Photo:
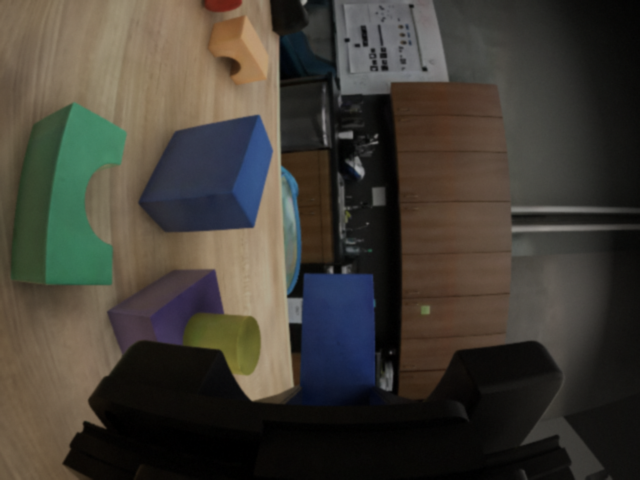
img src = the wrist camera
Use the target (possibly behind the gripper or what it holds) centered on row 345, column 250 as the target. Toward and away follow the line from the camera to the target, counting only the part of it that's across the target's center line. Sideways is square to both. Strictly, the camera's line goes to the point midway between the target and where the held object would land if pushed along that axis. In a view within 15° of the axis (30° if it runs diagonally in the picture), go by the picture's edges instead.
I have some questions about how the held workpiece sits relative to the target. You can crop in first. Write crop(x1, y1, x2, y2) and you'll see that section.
crop(180, 240, 370, 430)
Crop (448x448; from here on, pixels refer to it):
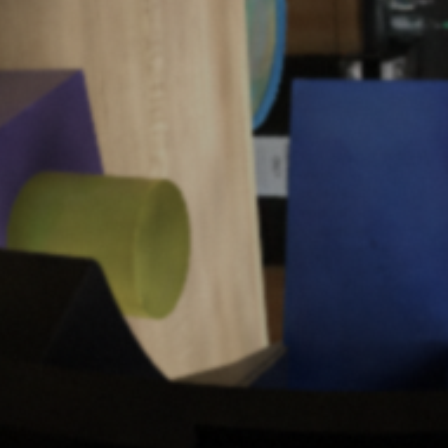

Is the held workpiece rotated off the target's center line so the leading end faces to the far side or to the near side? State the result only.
near side
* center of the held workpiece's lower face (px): [300, 257]
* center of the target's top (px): [165, 249]
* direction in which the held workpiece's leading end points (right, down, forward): [-1.00, 0.00, 0.05]
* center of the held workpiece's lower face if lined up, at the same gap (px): [296, 257]
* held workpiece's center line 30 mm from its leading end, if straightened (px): [416, 260]
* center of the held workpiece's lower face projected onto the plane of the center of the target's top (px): [172, 249]
